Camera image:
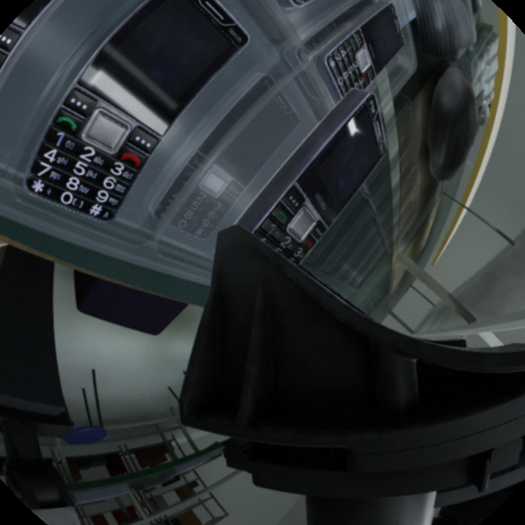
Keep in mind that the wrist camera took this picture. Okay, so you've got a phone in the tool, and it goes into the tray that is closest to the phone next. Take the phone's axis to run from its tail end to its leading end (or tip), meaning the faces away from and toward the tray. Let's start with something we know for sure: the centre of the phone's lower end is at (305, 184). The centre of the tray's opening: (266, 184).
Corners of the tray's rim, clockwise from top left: (307, 65), (345, 147), (236, 281), (151, 250)
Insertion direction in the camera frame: [-0.59, -0.58, 0.57]
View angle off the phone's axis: 52.8 deg
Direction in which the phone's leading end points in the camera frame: [-0.59, -0.56, 0.58]
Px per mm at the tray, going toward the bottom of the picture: 1.5
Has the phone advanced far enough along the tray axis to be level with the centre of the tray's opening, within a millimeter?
No
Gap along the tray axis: 30 mm
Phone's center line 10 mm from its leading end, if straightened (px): (319, 192)
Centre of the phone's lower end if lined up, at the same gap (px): (299, 205)
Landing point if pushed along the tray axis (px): (271, 166)
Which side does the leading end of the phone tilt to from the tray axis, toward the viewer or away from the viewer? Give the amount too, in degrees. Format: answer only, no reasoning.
0.4 deg away
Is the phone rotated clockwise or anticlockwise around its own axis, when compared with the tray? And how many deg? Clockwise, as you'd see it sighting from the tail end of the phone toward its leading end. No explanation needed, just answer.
0.9 deg clockwise
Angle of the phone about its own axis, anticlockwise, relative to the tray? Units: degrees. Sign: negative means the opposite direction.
-0.9
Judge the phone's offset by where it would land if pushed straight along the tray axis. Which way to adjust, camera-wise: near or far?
Far.
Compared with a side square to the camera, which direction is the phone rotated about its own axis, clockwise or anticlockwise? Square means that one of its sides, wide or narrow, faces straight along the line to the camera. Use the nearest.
Clockwise
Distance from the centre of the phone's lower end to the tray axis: 13 mm
